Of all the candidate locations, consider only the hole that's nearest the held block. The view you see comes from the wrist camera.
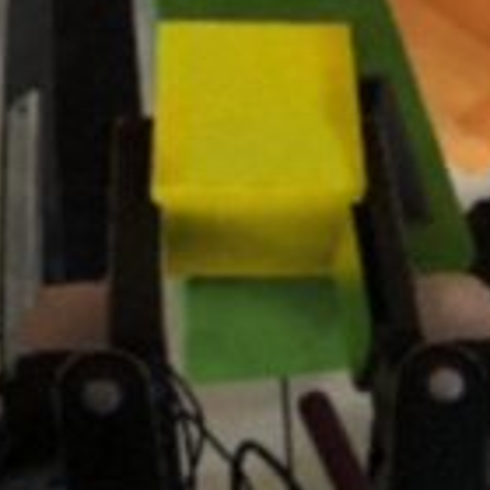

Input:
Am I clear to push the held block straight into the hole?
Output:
Not yet. Tilt the held block's rear end 9 degrees farther from the camera, pivoting on its leading end. Roll it 6 degrees counterclockwise, as seen from its rear end. Shift the held block 10.1 mm right and 15.6 mm farther from the camera. Then guide it straight in.
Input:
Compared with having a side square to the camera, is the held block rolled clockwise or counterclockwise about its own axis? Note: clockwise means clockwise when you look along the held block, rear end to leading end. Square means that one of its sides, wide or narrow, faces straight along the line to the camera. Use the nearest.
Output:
counterclockwise
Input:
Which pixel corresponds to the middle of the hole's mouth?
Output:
(312, 152)
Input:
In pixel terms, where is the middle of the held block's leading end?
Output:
(247, 198)
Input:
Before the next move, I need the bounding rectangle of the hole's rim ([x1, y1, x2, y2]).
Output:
[207, 78, 425, 236]
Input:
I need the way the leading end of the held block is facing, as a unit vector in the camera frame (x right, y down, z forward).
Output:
[-0.06, 0.62, 0.78]
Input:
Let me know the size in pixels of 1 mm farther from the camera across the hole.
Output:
4.2
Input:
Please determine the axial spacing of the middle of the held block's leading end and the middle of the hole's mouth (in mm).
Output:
4.5
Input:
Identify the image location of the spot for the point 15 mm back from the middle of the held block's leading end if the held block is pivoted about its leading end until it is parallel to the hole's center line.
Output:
(252, 140)
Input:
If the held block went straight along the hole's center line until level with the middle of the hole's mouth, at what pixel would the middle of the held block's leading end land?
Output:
(245, 213)
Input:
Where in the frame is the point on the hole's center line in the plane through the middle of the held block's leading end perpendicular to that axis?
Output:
(314, 135)
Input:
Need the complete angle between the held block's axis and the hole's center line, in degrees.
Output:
9
